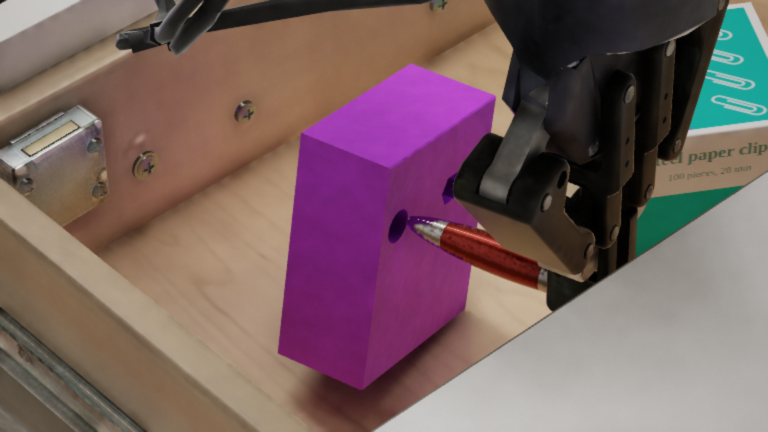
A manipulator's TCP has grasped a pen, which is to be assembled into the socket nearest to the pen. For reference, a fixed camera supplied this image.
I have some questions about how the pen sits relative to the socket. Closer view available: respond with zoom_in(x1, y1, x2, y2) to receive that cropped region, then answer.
zoom_in(350, 130, 540, 320)
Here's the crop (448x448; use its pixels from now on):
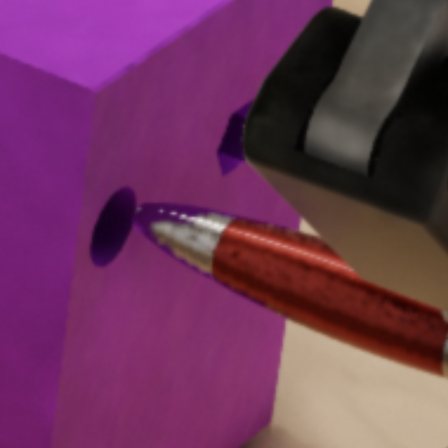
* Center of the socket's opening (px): (113, 227)
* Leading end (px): (138, 214)
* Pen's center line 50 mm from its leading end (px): (441, 333)
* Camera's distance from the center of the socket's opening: 92.2 cm
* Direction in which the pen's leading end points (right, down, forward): [-0.84, -0.33, 0.43]
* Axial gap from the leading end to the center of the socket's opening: 4.5 mm
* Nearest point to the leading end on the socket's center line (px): (139, 237)
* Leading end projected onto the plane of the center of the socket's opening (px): (112, 203)

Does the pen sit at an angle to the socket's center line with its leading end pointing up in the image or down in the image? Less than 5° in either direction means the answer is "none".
none

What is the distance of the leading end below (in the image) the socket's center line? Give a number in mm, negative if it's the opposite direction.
-3.0

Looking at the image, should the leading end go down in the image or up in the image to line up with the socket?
Down

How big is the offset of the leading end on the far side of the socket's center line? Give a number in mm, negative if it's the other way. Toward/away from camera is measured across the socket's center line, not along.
-3.5

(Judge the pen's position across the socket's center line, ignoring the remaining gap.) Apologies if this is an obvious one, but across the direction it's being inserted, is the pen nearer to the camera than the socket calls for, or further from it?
nearer

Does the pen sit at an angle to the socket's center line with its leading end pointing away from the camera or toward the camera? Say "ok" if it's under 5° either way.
ok
